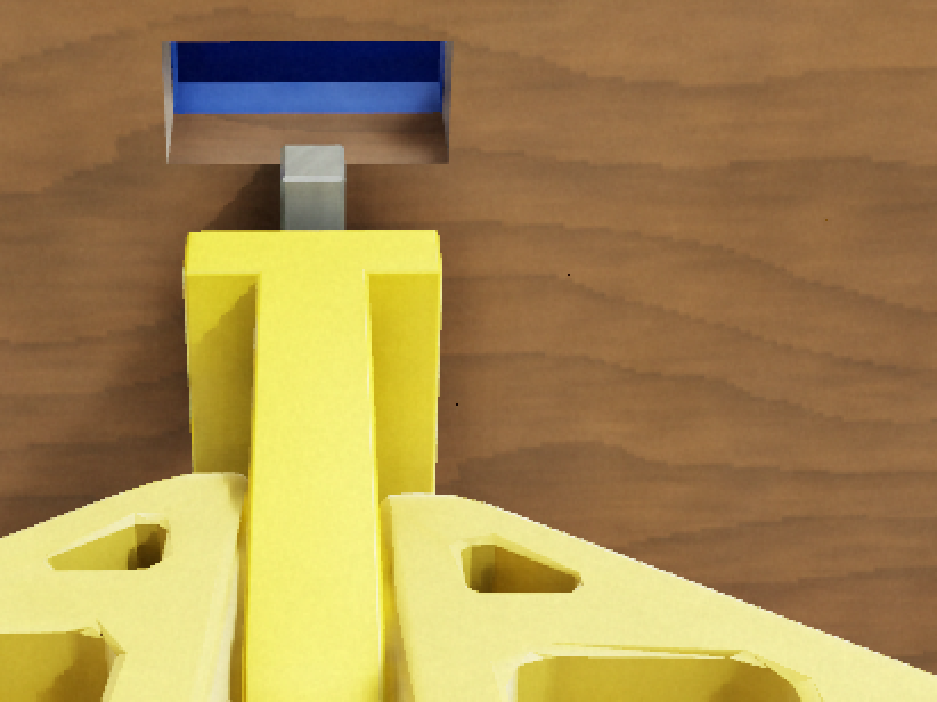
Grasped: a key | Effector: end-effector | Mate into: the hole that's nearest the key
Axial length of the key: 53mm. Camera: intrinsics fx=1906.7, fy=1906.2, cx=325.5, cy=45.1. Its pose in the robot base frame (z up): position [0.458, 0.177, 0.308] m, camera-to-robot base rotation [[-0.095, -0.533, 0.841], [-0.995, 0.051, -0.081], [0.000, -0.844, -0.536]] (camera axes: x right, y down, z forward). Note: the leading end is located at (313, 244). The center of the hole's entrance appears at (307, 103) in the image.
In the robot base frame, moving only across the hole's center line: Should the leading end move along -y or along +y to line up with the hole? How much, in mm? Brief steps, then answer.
Move right ≈ -0.4 mm, along [-0.09, -1.00, -0.01]
Move farther from the camera ≈ -10.6 mm, along [-0.02, 0.01, -1.00]
y: -0.4 × -1.0 + -10.6 × 0.01 = 0.3 mm
Final answer: +y, 0.3 mm
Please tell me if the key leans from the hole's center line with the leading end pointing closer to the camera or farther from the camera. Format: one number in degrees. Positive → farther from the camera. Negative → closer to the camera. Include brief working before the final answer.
If it were straight, the key would be seen about 37° from end-on
It's seen about 36° from end-on
Its tail end leans 37 - 36 = 1° closer to the camera, so its leading end points farther from the camera
Final answer: 1
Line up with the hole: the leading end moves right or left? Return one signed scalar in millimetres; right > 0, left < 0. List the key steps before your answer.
Leading end at (313, 244), hole at (307, 103)
Gap along the axis ≈ 0.7 mm
Pushed straight in, it lands at (313, 238)
Its miss has a component of 6.2 px right
Scale that way ≈ 15.54 px/mm
Offset = 6.2 / 15.54 = 0.4 mm
Final answer: -0.4
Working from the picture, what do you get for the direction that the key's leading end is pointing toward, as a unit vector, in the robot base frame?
[1.00, -0.09, -0.04]
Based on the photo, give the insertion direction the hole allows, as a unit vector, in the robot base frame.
[1.00, -0.09, -0.02]
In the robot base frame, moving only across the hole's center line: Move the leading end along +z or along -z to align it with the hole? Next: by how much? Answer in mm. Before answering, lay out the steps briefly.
Move right ≈ -0.4 mm, along [-0.09, -1.00, -0.01]
Move farther from the camera ≈ -10.6 mm, along [-0.02, 0.01, -1.00]
z: -0.4 × -0.01 + -10.6 × -1.0 = 10.6 mm
Final answer: +z, 10.6 mm
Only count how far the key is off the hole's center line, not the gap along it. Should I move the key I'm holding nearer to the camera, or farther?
I should move it nearer.
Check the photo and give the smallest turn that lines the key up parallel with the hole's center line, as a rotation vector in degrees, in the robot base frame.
[0, -1, 0]
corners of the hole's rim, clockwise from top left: (162, 43), (451, 42), (447, 160), (168, 161)
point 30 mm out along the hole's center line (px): (305, 431)
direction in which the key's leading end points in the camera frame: [-0.01, -0.50, 0.86]
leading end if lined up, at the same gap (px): (307, 108)
